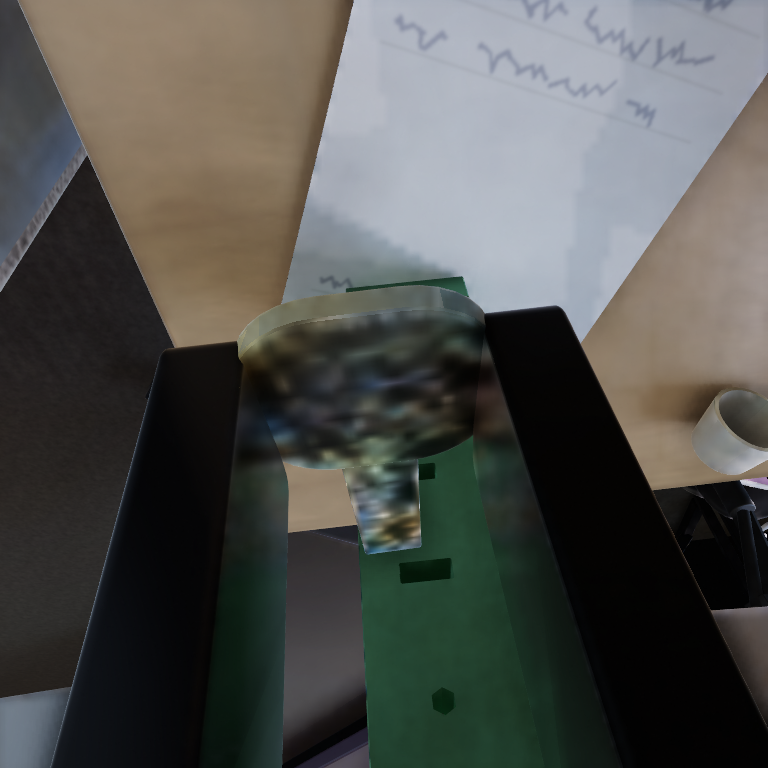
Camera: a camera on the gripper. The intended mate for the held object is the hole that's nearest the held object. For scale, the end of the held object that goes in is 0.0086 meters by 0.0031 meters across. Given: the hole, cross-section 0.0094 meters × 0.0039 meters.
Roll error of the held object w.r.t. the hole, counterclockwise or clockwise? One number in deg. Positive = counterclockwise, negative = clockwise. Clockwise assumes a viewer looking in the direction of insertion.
2
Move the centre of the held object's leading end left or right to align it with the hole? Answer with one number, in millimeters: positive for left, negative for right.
-5
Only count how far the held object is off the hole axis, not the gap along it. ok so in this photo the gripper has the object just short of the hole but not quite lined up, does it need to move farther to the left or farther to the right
farther to the right
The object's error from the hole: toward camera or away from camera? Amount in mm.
Toward camera, 4 mm.
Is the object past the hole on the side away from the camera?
No
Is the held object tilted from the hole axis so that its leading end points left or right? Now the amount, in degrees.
0°
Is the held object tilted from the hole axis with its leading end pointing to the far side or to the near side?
far side
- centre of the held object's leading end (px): (392, 541)
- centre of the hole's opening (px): (426, 570)
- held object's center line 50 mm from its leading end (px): (363, 331)
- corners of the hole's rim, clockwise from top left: (398, 563), (451, 557), (454, 578), (400, 583)
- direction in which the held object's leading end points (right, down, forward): [0.06, 0.56, 0.83]
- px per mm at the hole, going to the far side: 5.3
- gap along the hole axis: 17 mm
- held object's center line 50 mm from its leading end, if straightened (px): (357, 259)
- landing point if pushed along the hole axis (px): (398, 593)
